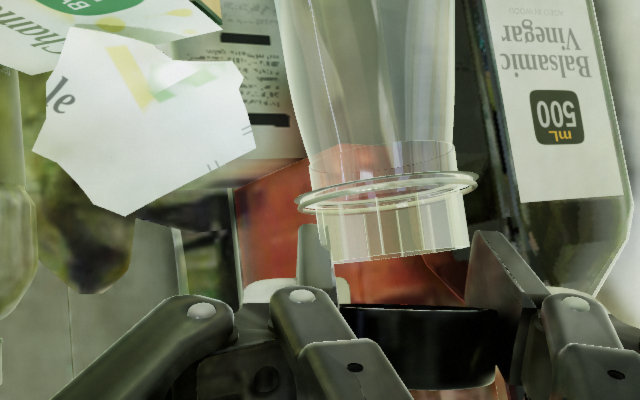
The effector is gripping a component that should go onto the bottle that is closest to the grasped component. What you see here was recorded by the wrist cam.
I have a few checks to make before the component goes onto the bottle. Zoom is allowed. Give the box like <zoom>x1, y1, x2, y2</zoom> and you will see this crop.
<zoom>240, 80, 560, 400</zoom>
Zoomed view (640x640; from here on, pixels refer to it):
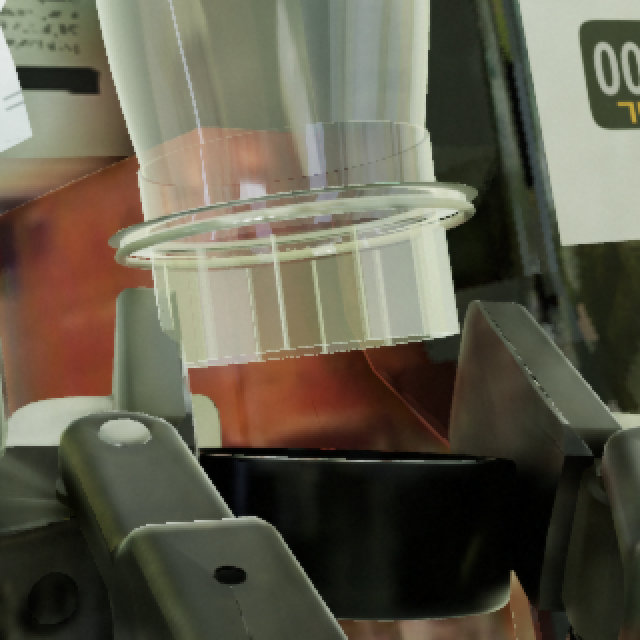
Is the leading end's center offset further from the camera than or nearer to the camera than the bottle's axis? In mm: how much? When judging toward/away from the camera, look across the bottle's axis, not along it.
Unclear from this view: somewhere between 23.0 mm nearer and 8.0 mm further. A closer look or another angle would help.
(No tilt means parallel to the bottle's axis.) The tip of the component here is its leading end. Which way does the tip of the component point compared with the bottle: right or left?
Right
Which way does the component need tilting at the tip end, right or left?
Left
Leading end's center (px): [334, 452]
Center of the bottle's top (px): [307, 351]
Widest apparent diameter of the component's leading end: 355 px
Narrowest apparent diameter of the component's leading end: 13 px
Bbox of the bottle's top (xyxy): [163, 333, 456, 368]
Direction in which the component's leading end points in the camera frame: [0.03, -0.99, 0.12]
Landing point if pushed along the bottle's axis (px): [321, 350]
